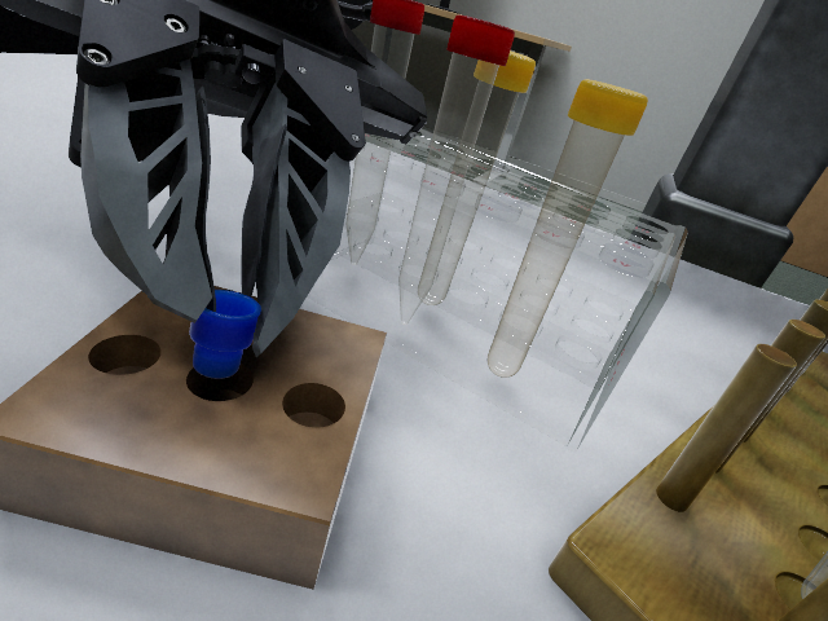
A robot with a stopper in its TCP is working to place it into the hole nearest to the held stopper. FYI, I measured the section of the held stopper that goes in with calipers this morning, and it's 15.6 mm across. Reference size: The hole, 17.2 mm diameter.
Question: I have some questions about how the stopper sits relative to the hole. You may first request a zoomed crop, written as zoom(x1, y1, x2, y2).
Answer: zoom(140, 260, 300, 420)
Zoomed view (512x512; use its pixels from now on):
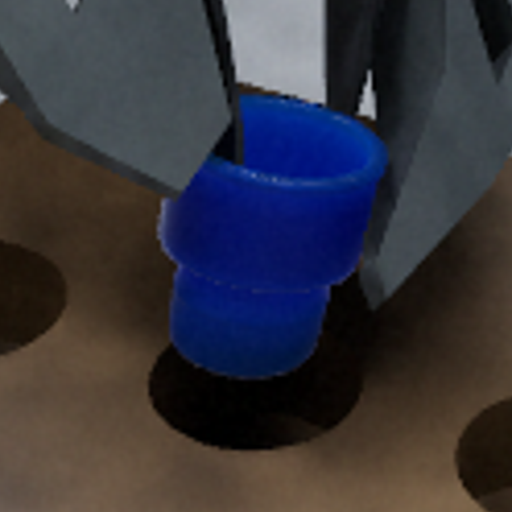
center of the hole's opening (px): [258, 380]
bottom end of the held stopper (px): [241, 346]
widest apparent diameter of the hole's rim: 214 px
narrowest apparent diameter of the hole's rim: 134 px
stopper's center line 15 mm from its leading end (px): [272, 188]
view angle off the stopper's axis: 58 deg
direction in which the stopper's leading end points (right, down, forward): [-0.30, 0.89, 0.34]
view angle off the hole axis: 48 deg
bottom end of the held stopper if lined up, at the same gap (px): [260, 339]
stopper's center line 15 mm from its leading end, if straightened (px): [247, 202]
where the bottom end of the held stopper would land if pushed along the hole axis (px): [239, 387]
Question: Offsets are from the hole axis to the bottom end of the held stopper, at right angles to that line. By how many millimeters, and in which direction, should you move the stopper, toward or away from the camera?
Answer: 1 mm away from the camera
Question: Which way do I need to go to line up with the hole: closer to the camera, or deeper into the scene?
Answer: Deeper into the scene.
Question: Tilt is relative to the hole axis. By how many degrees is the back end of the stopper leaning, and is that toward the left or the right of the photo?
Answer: 7°, toward the right.
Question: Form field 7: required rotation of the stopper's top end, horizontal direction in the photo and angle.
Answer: Left, 7°
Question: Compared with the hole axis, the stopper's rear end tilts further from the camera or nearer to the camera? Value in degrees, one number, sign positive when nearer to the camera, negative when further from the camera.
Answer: -9
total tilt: 11 deg
